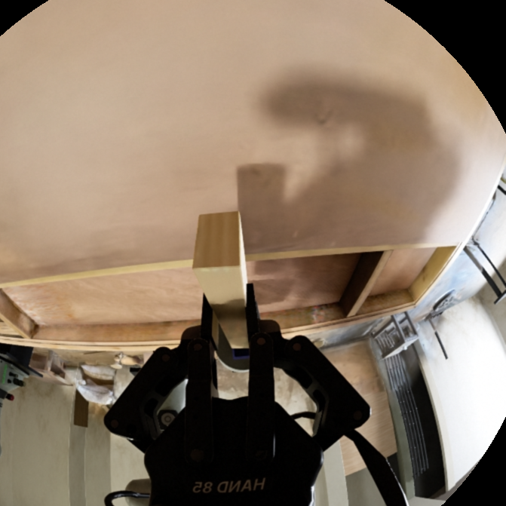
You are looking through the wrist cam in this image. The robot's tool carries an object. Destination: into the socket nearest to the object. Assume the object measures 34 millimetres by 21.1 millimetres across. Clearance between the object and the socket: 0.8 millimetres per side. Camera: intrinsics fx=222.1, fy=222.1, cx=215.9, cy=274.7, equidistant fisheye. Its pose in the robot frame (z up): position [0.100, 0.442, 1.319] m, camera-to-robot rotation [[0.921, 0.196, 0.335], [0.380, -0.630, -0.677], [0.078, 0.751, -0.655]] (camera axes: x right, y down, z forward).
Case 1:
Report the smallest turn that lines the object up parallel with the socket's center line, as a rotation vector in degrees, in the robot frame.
[2, 3, -6]
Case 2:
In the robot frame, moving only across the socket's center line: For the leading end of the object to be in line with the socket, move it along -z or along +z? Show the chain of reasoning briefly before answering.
Move right ≈ 2.7 mm, along [0.90, 0.43, 0.09]
Move toward the bottom of the picture ≈ 5.8 mm, along [0.02, -0.24, 0.97]
z: 2.7 × 0.09 + 5.8 × 0.97 = 5.9 mm
Answer: +z
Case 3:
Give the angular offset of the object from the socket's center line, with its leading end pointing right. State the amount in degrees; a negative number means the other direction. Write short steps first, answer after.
Leading end at (241, 333)
50 mm back along its center line: (237, 318)
If it were straight, that would be at (244, 321)
The difference has a component of 6.1 px left
At about 1.1 px/mm, that's 6.1 / 1.1 = 5.5 mm
Its tail end leans asin(5.5 / 50) = 6° that way, so its leading end points right
Answer: 6
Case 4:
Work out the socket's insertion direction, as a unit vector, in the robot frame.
[0.44, -0.87, -0.22]
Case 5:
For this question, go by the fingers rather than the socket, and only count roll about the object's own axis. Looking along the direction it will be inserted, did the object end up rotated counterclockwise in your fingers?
No
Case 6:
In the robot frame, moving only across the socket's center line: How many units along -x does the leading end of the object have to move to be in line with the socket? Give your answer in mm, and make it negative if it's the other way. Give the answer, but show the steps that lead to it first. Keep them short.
Move right ≈ 2.7 mm, along [0.90, 0.43, 0.09]
Move toward the bottom of the picture ≈ 5.8 mm, along [0.02, -0.24, 0.97]
x: 2.7 × 0.9 + 5.8 × 0.02 = 2.5 mm
Answer: -2.5
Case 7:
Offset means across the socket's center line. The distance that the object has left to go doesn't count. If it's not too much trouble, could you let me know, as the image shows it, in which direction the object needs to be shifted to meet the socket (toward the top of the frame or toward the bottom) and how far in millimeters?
Toward the bottom of the frame, 5.8 mm
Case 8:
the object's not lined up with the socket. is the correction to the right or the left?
to the right
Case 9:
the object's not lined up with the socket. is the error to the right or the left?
to the left
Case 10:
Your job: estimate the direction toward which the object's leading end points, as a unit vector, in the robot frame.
[0.54, -0.83, -0.16]
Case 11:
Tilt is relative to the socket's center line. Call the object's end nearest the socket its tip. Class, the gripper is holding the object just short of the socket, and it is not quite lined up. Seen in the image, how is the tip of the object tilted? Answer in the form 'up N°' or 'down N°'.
down 3°
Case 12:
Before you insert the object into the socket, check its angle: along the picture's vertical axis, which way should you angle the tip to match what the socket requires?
Up
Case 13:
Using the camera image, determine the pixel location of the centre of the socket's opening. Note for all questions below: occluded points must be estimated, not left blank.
(243, 341)
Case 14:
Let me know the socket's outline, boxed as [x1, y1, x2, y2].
[232, 325, 254, 356]
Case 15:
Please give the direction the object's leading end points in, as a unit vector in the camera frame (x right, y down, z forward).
[0.17, 0.51, 0.85]
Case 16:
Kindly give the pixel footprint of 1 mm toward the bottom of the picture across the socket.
0.8
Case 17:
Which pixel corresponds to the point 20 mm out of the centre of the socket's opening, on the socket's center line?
(244, 337)
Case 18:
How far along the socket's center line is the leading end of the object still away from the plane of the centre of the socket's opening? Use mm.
Hard to tell when looking along the axis: roughly 9 to 37 mm. A look from the side would help.
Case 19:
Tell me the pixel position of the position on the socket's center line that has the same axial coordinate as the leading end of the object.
(243, 338)
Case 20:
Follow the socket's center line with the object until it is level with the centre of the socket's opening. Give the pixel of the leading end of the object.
(240, 336)
